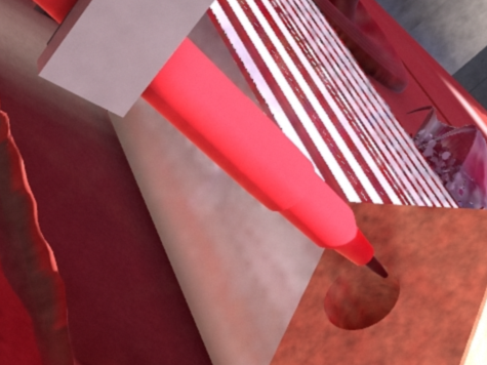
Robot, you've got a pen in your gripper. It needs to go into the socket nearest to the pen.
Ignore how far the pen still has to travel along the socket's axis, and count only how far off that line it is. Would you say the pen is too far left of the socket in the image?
No

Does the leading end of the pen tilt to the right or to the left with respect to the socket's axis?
right

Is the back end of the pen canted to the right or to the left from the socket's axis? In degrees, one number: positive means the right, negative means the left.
-12
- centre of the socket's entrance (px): [361, 296]
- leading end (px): [386, 276]
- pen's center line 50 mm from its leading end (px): [220, 119]
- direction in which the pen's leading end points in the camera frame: [0.59, 0.57, 0.57]
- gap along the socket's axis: 1.2 mm
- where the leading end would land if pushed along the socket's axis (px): [389, 280]
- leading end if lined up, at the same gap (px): [359, 292]
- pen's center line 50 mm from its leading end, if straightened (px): [276, 84]
